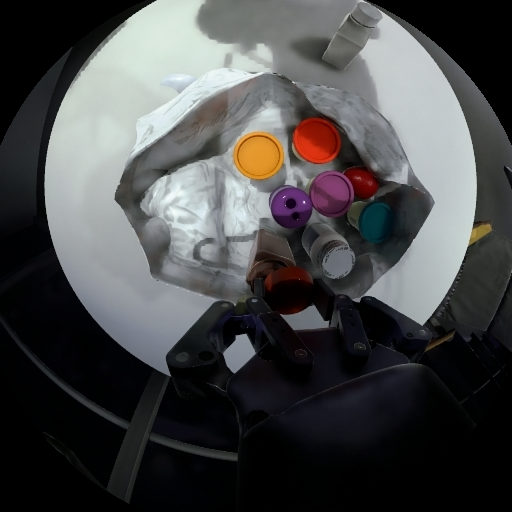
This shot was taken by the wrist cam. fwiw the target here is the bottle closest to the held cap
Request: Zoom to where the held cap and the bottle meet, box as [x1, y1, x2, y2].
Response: [220, 210, 340, 330]
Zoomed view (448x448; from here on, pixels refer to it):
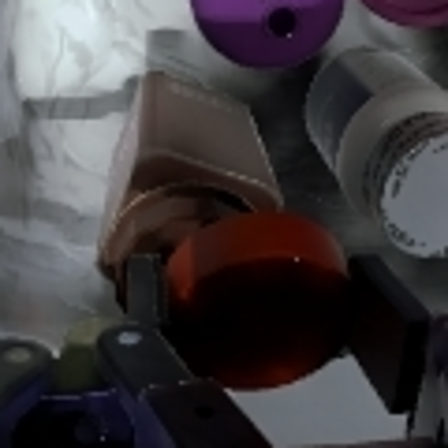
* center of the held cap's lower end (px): (253, 286)
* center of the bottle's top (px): (190, 284)
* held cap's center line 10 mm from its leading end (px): (260, 316)
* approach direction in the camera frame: [0.03, -0.39, 0.92]
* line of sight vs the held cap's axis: 43°
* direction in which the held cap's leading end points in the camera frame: [-0.01, -0.54, 0.84]
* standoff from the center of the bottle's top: 7.1 mm
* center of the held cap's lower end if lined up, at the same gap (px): (192, 300)
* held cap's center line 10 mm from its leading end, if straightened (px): (259, 310)
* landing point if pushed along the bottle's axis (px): (250, 270)
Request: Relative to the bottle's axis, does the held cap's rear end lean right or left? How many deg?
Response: 1° right
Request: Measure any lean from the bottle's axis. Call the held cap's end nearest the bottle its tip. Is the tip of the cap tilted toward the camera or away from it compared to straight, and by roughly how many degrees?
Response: Toward the camera, 10°
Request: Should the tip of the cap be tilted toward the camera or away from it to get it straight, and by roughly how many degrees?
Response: Away from the camera, 10°
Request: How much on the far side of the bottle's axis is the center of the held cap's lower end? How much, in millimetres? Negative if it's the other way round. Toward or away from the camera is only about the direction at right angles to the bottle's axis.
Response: -1.4
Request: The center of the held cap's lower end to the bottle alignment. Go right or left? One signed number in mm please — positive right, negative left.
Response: -14.7
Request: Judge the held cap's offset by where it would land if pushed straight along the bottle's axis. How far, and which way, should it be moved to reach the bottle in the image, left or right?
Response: 14.7 mm left
